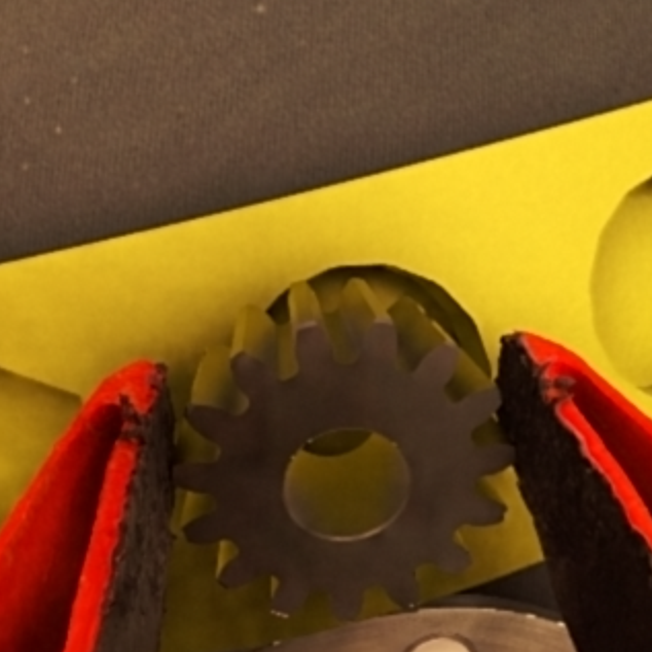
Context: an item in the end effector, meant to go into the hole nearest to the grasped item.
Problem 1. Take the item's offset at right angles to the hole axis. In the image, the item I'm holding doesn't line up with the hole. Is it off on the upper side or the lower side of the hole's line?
lower

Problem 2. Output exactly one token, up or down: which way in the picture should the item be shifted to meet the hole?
up

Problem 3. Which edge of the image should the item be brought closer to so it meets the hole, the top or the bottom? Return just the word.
top

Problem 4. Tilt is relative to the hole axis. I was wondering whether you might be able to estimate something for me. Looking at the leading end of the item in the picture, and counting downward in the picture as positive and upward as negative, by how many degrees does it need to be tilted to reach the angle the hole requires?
+8°

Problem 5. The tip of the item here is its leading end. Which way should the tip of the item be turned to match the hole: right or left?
Left

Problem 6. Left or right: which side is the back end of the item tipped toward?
Left

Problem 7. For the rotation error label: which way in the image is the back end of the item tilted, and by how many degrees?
Left, 2°

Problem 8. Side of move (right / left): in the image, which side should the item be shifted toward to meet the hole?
Right

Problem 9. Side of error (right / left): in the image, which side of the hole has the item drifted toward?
Left

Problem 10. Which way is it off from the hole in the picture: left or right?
Left
